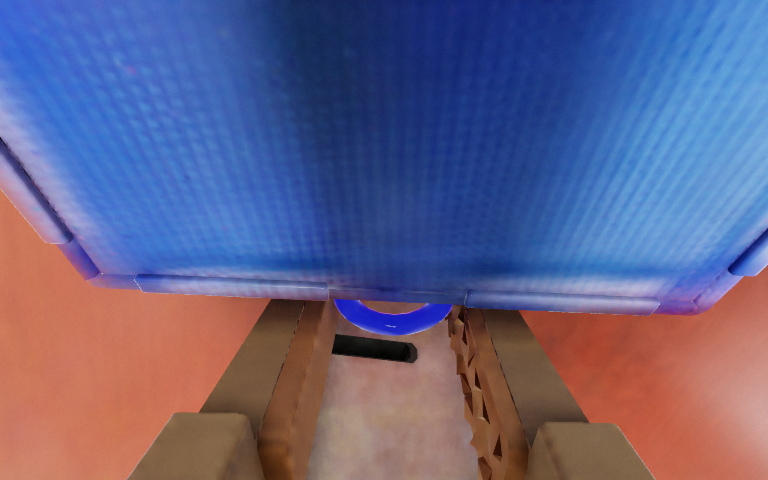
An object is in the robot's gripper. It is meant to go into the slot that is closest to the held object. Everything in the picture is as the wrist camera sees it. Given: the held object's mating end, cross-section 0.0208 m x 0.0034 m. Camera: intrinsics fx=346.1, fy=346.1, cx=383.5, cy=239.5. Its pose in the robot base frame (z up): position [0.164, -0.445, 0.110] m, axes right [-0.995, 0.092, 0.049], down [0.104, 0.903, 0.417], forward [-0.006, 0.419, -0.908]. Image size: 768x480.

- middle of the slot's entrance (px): [360, 346]
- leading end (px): [390, 330]
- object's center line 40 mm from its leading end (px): [407, 132]
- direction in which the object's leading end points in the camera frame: [-0.04, 0.75, 0.66]
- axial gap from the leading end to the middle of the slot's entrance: 8.7 mm
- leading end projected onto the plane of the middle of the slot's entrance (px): [382, 353]
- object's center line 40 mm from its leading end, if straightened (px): [463, 141]
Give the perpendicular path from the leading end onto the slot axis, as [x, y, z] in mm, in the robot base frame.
[4.4, -1.6, -0.9]
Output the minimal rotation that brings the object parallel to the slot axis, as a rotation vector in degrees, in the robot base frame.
[-2, -3, -9]
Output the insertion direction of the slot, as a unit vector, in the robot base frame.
[0.27, 0.91, -0.31]
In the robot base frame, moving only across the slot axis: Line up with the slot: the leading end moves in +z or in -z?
-z
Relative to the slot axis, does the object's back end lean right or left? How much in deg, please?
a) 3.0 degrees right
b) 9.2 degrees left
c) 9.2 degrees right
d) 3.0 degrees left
b
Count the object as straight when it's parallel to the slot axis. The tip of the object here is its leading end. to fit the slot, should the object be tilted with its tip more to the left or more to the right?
left
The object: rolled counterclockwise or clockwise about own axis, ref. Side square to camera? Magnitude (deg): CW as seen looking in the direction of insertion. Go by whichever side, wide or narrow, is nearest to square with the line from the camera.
counterclockwise, 3.3 degrees
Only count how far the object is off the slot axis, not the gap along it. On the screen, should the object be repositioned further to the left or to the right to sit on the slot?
It should be repositioned further to the left.
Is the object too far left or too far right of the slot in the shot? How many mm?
Right, 4.7 mm
